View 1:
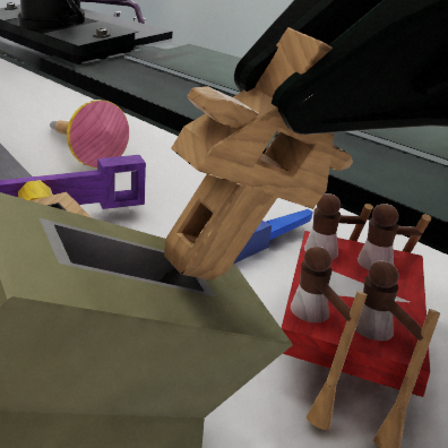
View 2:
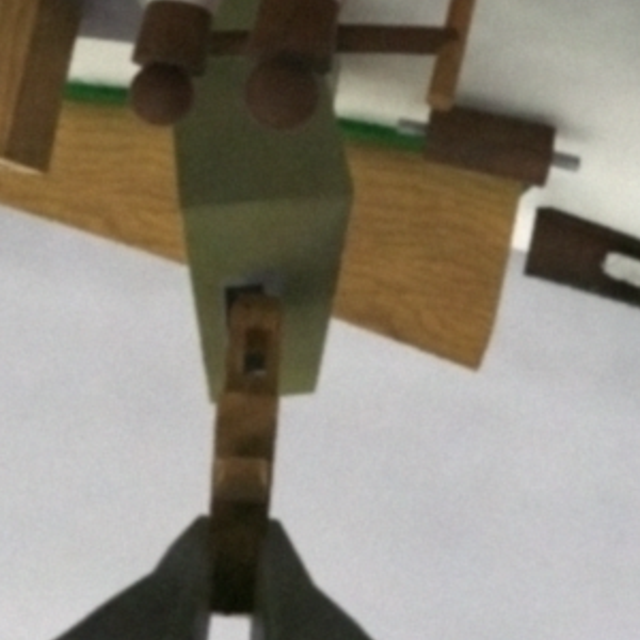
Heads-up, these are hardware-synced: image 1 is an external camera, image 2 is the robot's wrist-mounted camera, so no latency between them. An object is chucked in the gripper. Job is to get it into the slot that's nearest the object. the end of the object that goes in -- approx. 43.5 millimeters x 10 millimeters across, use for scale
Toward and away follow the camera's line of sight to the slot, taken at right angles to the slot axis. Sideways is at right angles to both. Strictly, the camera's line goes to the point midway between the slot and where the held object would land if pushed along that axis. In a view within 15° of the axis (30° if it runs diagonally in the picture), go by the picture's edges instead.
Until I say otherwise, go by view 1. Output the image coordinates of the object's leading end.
[187, 268]

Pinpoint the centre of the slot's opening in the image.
[133, 259]

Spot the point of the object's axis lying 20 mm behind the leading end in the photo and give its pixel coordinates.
[231, 201]

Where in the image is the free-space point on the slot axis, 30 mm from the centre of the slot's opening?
[219, 168]

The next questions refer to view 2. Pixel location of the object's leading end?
[258, 306]

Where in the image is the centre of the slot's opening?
[252, 333]

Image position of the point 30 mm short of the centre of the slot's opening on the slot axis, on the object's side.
[268, 463]

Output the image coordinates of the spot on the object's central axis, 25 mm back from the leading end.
[248, 426]

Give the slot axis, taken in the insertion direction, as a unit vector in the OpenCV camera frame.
[-0.10, -0.93, 0.36]

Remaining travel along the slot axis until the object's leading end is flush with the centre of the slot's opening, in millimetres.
2.2 mm

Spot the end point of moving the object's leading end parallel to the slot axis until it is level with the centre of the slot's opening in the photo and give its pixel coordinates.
[257, 296]

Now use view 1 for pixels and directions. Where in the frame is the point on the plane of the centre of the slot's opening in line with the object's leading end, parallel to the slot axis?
[181, 274]

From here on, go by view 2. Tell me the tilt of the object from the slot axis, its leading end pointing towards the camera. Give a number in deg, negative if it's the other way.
+1

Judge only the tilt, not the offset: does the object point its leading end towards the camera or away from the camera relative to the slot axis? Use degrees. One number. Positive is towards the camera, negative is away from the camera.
+1

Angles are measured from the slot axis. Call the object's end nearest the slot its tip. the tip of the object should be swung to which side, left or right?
left

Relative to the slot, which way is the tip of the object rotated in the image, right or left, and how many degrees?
Right, 11 degrees

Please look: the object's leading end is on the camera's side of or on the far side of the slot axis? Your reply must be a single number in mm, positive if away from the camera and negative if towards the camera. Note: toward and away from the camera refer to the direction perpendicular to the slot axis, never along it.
-16.8

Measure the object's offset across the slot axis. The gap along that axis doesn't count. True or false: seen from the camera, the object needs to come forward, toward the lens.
False

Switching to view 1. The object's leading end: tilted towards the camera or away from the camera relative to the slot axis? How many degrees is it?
4 deg towards

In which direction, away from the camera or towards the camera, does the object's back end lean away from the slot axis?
away
